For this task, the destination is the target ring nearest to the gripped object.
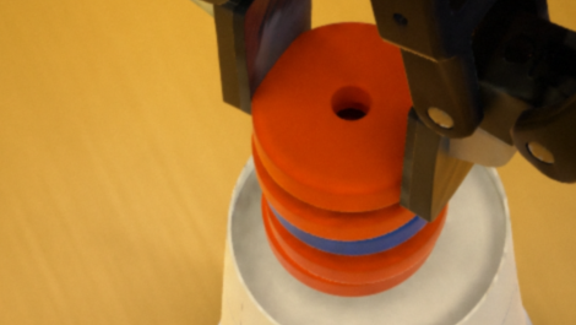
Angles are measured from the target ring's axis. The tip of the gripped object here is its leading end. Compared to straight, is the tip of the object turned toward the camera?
Yes

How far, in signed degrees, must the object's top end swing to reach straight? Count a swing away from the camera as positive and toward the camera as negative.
-3.9°

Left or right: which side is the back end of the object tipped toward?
Right

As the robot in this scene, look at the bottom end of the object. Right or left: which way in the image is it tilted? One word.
left

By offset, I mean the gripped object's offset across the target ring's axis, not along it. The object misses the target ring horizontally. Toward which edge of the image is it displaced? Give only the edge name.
right

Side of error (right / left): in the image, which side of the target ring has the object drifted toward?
Right
